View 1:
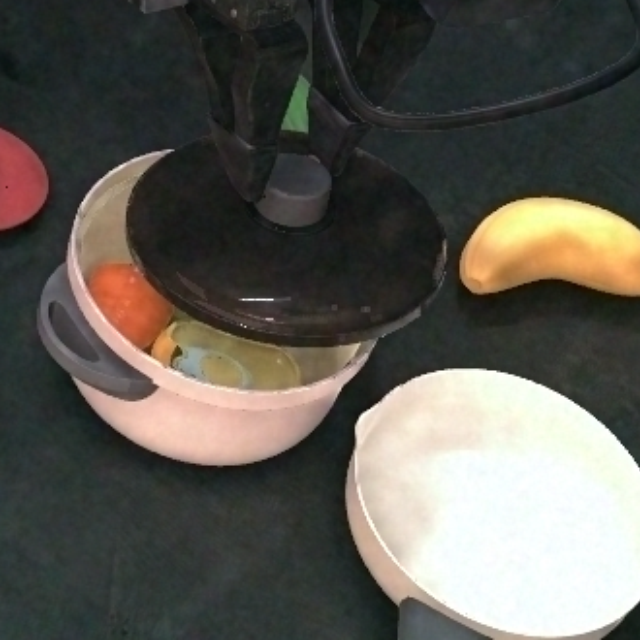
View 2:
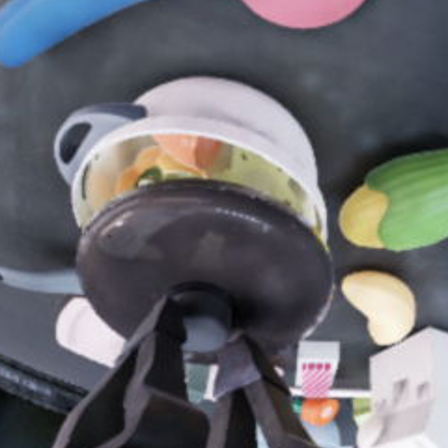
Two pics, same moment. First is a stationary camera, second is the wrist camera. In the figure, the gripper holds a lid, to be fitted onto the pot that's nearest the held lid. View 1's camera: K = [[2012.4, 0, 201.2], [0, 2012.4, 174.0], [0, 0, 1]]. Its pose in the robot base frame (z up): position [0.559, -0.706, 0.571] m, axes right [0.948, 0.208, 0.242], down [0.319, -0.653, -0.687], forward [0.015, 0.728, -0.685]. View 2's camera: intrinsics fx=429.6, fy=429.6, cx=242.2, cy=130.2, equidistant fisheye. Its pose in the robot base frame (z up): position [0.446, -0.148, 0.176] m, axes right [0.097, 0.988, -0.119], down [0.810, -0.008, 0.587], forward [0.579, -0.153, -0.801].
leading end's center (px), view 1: [285, 241]
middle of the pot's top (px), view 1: [231, 263]
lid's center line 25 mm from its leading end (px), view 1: [295, 185]
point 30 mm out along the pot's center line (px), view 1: [253, 207]
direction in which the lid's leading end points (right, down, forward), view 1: [-0.11, 0.79, 0.60]
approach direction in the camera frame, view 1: [-0.24, 0.69, 0.69]
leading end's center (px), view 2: [203, 283]
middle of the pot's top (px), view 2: [194, 236]
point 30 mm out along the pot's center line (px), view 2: [179, 292]
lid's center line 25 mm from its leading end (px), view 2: [198, 327]
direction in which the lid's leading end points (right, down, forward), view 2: [0.03, -0.45, 0.89]
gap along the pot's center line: 15 mm
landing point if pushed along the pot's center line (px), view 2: [209, 257]
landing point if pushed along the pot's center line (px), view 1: [274, 268]

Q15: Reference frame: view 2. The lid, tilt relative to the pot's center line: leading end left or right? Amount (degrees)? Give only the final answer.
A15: left, 3 degrees

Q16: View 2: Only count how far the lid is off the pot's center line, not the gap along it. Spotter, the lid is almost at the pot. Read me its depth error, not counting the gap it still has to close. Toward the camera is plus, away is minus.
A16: -13 mm

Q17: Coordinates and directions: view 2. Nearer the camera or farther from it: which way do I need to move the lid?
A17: Nearer the camera.

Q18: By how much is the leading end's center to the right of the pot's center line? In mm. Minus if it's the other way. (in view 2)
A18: 9

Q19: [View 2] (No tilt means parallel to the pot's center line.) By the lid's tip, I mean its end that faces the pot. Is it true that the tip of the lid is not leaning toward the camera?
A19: Yes
